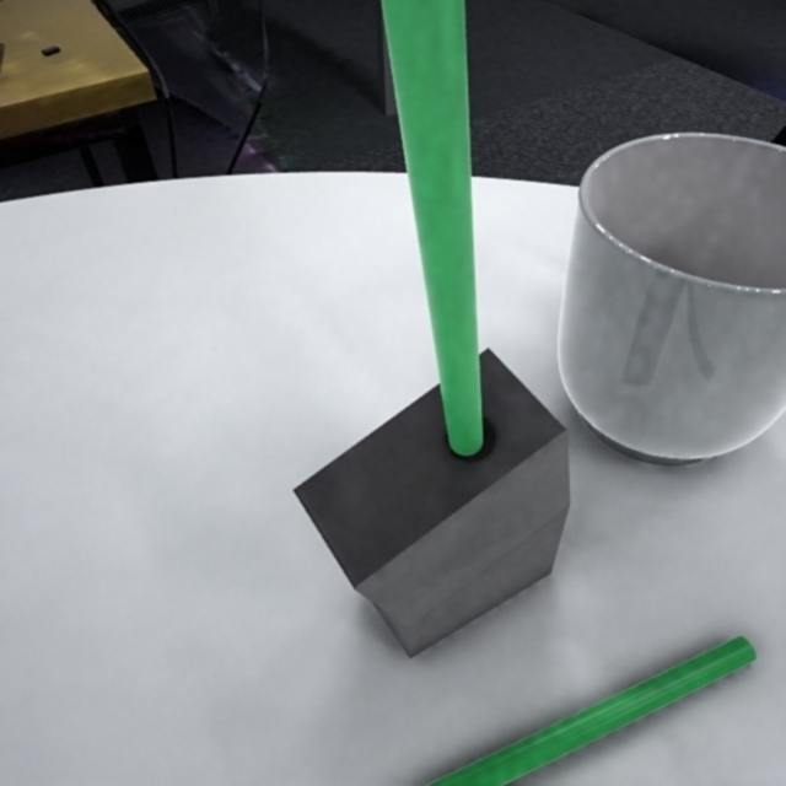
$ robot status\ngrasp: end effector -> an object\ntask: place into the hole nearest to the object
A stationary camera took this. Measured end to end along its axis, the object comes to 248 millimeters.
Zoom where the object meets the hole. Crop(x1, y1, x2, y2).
crop(410, 370, 540, 500)
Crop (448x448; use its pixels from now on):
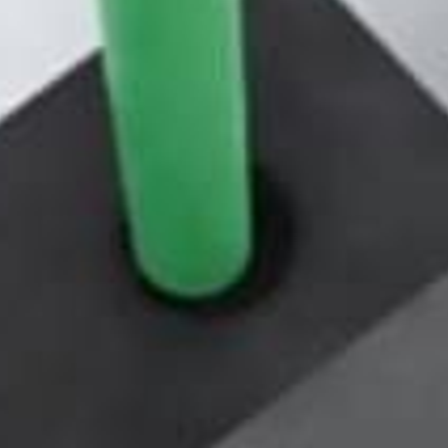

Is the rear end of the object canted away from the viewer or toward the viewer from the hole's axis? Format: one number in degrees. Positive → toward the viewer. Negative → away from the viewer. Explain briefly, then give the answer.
If it were straight, the object would be seen about 24° from end-on
It's seen about 23° from end-on
Its rear end leans 24 - 23 = 1° toward the viewer, so its leading end points away from the viewer
Answer: 1

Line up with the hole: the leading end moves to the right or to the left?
right

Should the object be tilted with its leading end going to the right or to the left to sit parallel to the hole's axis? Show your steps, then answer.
Leading end at [191, 241]
30 mm back along its center line: [172, 28]
If it were straight, that would be at [112, 30]
The difference has a component of 56.2 px to the right
At about 18.17 px/mm, that's 56.2 / 18.17 = 3.1 mm
Its rear end leans asin(3.1 / 30) = 6° that way, so its leading end points to the left
Answer: right

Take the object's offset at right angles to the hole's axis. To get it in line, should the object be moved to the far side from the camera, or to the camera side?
To the far side from the camera, 1.3 mm.

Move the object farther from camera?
Yes
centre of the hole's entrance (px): [208, 235]
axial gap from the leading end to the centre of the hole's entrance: 3.0 mm
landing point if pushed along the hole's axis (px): [198, 258]
